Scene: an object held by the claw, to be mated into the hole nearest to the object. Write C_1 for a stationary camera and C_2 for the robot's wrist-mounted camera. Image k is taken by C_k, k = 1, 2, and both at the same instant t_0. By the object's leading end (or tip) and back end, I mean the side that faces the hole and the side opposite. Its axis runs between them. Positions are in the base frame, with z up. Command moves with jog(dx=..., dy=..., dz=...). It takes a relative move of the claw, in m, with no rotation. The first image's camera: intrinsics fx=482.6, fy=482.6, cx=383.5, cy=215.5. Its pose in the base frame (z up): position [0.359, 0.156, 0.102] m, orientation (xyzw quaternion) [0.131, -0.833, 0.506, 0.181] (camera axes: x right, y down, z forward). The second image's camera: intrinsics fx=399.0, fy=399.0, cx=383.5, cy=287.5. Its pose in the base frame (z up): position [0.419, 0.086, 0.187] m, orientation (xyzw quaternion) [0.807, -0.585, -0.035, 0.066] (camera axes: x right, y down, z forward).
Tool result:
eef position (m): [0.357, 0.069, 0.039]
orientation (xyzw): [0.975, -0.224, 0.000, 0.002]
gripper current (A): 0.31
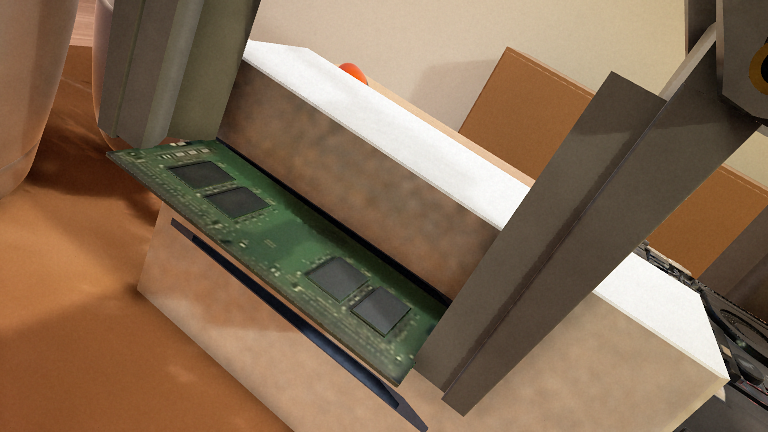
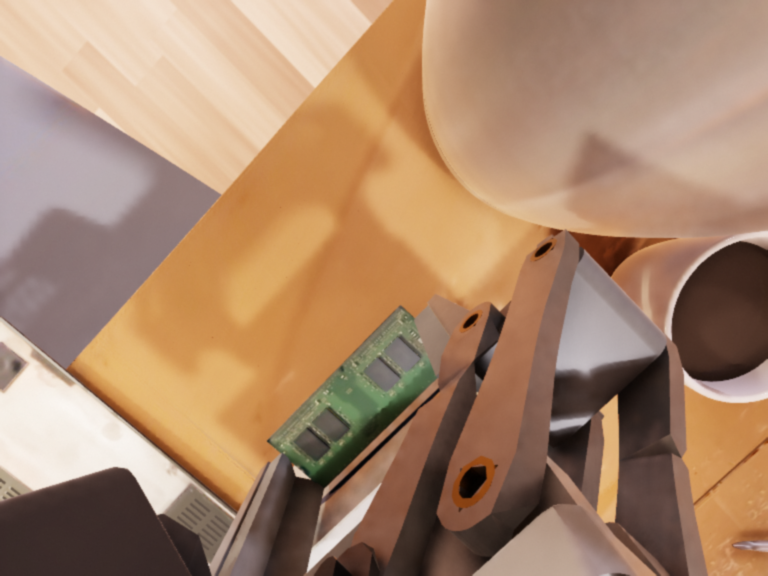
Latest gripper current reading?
0.31 A

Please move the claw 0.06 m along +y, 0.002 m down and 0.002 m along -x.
jog(dx=-0.002, dy=0.060, dz=-0.002)

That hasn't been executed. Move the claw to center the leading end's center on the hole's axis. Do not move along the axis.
jog(dx=-0.001, dy=0.000, dz=-0.002)
